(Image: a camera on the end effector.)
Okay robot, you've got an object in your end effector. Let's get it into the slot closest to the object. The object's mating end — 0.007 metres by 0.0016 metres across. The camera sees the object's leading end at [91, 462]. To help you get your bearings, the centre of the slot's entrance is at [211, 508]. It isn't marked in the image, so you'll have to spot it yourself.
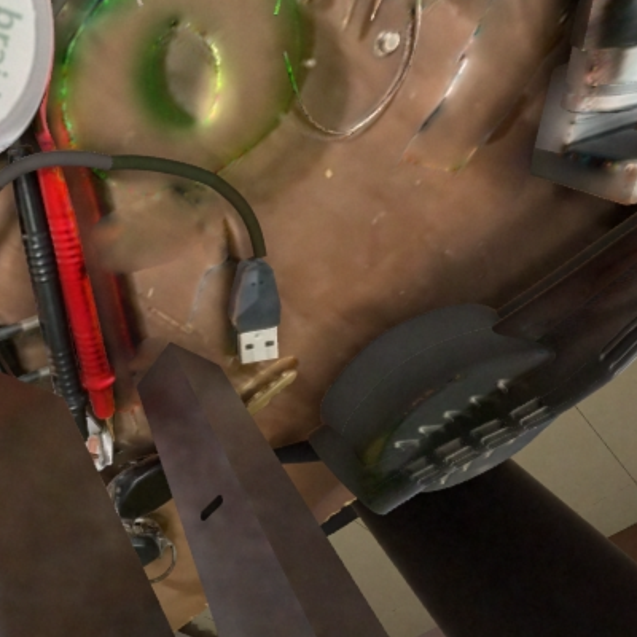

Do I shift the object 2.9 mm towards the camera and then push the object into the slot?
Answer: No. That move goes the wrong way. Swing the object's rear end 8 degrees up in the image and 11 degrees away from the camera, pivoting on its leading end. Turn it 9 degrees counterclockwise, as seen from its rear end. Move the object 2.9 mm away from the camera. Then slide it straight in.

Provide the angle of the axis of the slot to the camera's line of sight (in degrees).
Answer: 50 degrees

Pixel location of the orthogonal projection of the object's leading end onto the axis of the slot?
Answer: [85, 461]

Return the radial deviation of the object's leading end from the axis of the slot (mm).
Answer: 2.9 mm
